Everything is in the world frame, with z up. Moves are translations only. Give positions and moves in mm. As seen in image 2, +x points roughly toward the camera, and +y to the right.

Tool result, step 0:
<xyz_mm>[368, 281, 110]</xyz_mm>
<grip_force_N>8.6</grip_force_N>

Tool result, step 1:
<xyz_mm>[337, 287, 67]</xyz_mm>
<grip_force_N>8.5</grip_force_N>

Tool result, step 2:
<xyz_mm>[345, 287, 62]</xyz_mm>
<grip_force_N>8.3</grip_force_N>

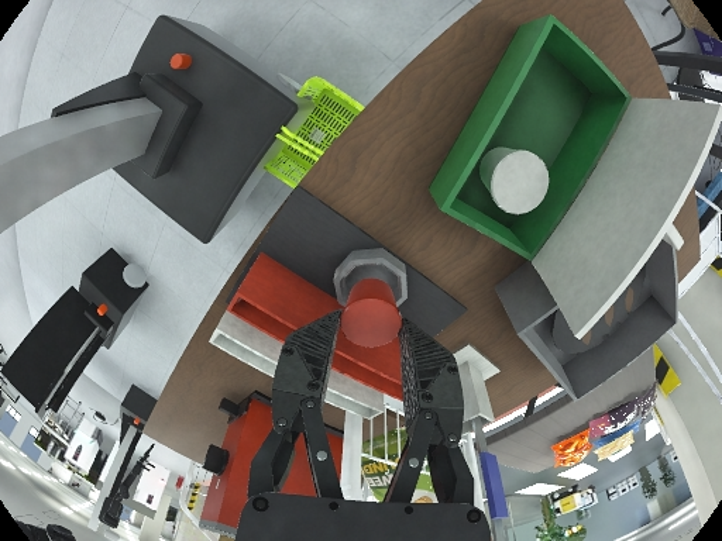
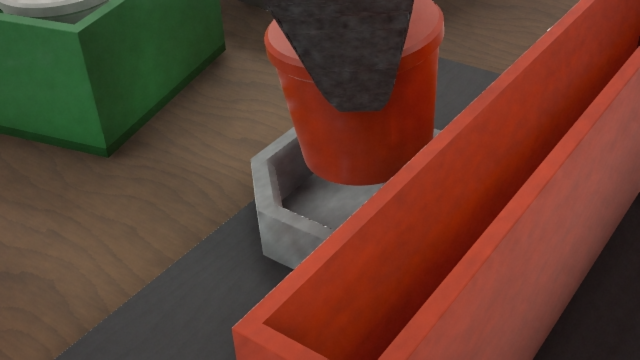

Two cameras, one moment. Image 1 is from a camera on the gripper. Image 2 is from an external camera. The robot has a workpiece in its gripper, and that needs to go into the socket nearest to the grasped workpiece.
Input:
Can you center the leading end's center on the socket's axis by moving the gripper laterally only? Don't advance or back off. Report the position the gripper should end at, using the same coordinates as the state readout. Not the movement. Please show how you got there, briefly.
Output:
Now at [345, 287, 62]
Move by [1, -2, 0]
x: 345 + 1 = 346
y: 287 - 2 = 285
z: 62 + 0 = 62
Answer: [346, 285, 62]
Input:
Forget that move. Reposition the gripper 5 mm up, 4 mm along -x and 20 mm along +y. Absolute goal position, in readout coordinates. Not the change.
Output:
[341, 307, 67]
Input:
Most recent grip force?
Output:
8.3 N
